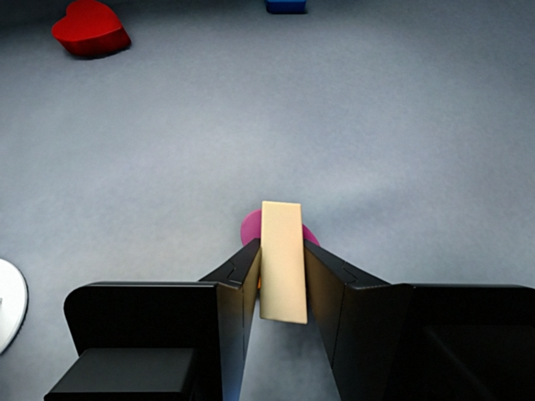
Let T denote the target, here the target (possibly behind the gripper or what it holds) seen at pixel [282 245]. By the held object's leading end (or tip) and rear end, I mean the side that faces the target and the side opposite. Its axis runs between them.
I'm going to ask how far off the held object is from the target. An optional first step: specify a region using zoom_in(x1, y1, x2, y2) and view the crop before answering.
zoom_in(190, 160, 380, 350)
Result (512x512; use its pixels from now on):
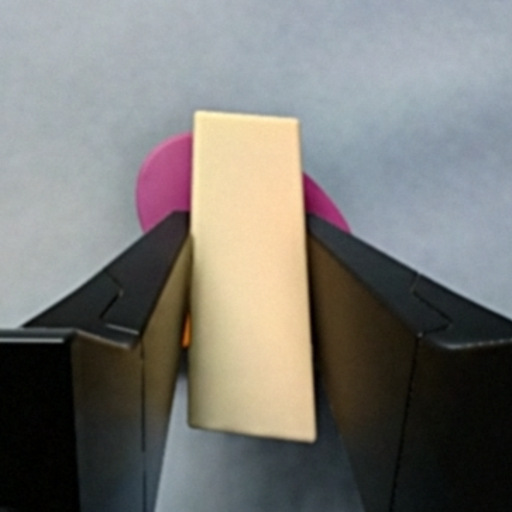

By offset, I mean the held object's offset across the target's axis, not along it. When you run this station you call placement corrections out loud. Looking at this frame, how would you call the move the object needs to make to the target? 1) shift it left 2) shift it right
2

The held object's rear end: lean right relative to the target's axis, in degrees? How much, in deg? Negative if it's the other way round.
-1

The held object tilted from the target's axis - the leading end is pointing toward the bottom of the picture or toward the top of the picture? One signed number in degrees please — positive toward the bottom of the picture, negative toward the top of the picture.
1

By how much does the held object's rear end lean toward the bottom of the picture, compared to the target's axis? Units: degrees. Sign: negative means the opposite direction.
-1

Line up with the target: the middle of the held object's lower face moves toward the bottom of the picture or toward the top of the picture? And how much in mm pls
6.7 mm up

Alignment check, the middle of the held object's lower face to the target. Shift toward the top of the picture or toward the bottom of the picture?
up
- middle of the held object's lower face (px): (239, 260)
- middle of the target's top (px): (249, 231)
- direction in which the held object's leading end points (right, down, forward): [-0.04, 0.27, 0.96]
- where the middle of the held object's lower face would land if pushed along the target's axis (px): (238, 260)
